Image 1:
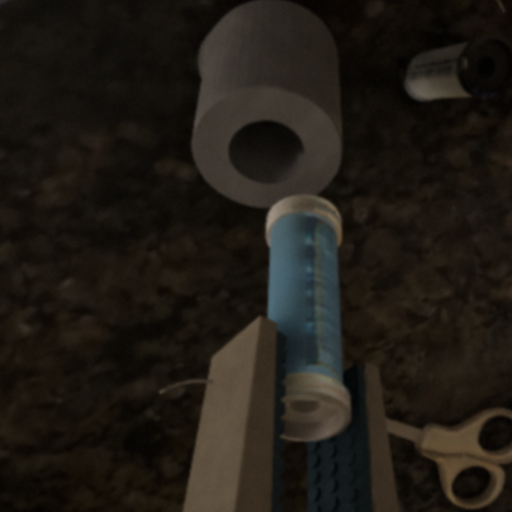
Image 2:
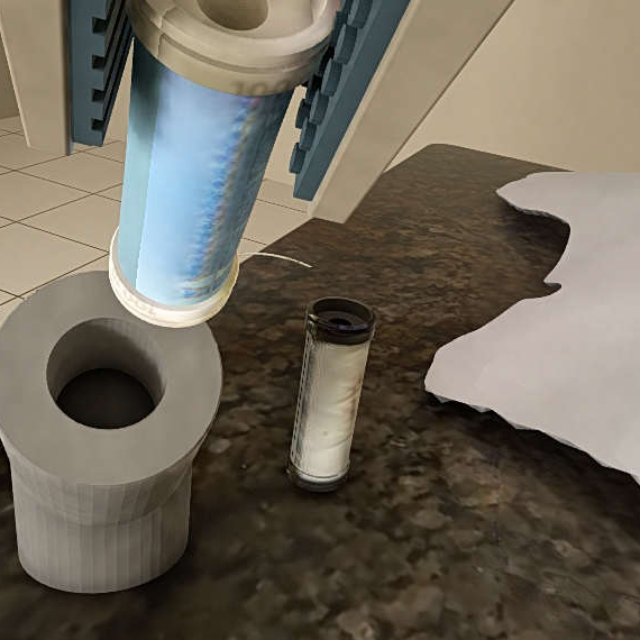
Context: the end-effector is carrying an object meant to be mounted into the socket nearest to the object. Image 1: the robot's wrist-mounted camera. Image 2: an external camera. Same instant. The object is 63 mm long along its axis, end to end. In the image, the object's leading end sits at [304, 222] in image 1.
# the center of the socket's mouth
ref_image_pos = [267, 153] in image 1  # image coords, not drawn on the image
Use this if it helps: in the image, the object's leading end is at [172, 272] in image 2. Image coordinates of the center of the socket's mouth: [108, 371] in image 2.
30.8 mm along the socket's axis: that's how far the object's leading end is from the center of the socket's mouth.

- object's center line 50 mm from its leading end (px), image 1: [304, 378]
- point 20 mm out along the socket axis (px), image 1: [264, 199]
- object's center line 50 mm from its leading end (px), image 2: [221, 51]
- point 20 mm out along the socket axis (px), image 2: [111, 332]
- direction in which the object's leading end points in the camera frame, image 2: [-0.23, 0.40, 0.88]
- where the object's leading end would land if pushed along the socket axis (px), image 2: [156, 342]
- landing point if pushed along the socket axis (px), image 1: [304, 149]
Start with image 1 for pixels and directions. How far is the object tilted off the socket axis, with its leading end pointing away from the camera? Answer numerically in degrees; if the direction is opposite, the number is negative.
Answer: 0
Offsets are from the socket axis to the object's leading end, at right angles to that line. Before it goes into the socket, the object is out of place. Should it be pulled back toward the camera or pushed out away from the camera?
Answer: Pushed out
